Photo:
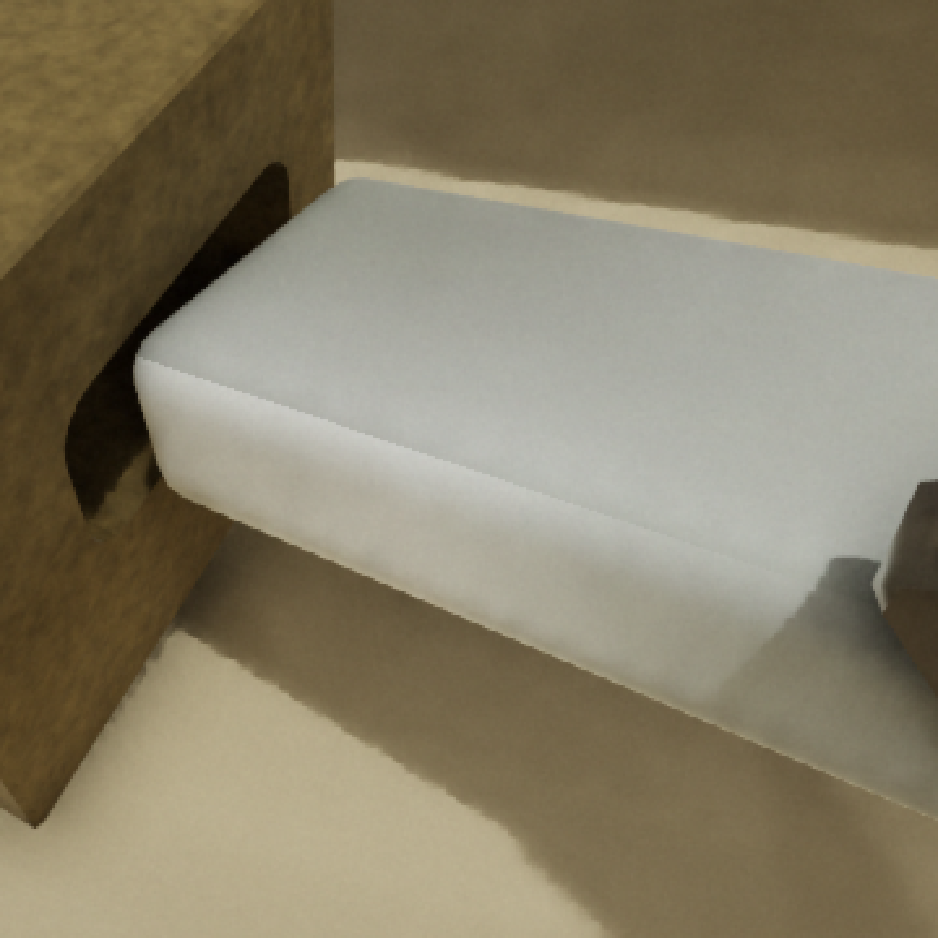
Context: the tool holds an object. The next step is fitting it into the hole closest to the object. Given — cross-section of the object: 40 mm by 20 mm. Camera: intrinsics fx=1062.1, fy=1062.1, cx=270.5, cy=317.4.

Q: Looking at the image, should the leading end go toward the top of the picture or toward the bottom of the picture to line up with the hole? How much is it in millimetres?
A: 4.6 mm down
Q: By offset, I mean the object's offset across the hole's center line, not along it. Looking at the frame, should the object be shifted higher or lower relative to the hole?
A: Lower
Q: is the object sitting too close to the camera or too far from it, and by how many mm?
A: too far from the camera, 2.2 mm
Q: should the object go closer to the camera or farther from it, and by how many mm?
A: closer to the camera, 2.2 mm
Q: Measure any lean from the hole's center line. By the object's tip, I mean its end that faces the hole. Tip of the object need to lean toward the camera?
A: Yes
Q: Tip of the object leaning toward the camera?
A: No
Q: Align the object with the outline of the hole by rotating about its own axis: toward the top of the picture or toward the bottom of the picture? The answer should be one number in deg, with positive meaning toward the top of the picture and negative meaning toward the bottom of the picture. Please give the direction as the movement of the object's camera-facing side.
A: -9
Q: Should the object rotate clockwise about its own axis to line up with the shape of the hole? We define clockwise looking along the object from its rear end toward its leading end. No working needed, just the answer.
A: no
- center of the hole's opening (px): (196, 345)
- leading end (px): (250, 319)
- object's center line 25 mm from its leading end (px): (457, 379)
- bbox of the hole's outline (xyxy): [53, 140, 294, 563]
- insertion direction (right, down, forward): [-0.88, -0.32, 0.35]
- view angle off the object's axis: 54°
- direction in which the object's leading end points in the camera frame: [-0.79, -0.22, 0.57]
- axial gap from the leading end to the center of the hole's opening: 3.9 mm
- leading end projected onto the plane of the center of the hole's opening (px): (219, 308)
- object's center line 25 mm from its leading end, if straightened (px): (470, 401)
